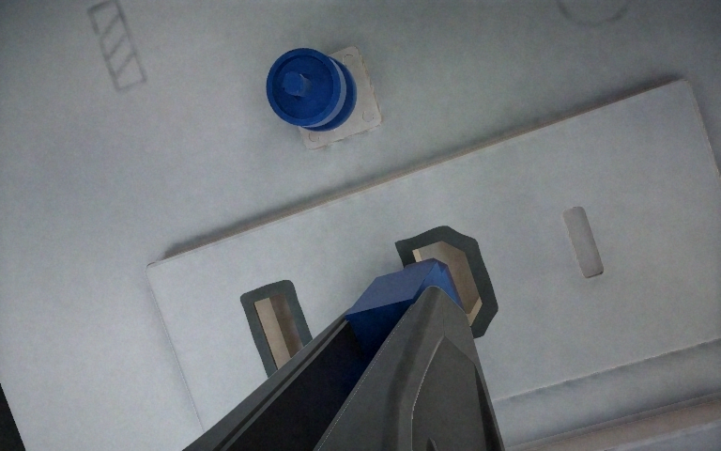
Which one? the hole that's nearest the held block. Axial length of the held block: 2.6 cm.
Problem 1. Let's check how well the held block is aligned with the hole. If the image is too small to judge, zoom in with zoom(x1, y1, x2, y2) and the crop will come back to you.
zoom(390, 250, 550, 410)
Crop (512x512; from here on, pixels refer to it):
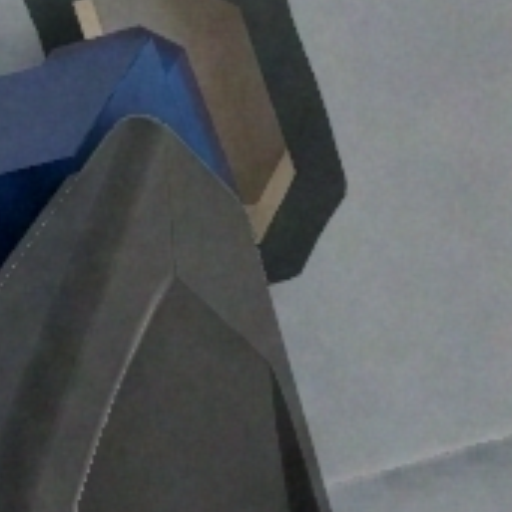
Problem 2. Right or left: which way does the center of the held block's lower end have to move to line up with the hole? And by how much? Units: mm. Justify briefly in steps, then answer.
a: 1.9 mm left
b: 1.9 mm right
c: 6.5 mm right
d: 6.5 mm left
Leading end at [159, 157], hole at [193, 117]
Gap along the axis ≈ 7.3 mm
Pushed straight in, it lands at [163, 132]
Its miss has a component of 29.6 px left
Scale that way ≈ 15.88 px/mm
Offset = 29.6 / 15.88 = 1.9 mm
=> b
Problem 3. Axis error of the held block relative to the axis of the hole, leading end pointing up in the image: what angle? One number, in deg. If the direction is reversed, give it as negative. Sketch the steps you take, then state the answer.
Leading end at [159, 157]
10 mm back along its center line: [119, 230]
If it were straight, that would be at [153, 196]
The difference has a component of 37.1 px down in the image
At about 17.67 px/mm, that's 37.1 / 17.67 = 2.1 mm
Its tail end leans asin(2.1 / 10) = 12° that way, so its leading end points up in the image
=> 12
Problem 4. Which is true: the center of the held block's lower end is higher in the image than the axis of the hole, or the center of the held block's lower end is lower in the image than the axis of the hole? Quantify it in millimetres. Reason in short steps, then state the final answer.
Leading end at [159, 157], hole at [193, 117]
Gap along the axis ≈ 7.3 mm
Pushed straight in, it lands at [163, 132]
Its miss has a component of 15.9 px down in the image
Scale that way ≈ 15.6 px/mm
Offset = 15.9 / 15.6 = 1.0 mm
=> lower, 1.0 mm
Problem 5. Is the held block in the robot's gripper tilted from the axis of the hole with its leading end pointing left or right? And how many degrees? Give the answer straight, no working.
right, 11°
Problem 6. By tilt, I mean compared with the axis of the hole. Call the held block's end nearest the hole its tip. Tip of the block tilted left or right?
Right
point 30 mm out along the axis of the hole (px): [181, 237]
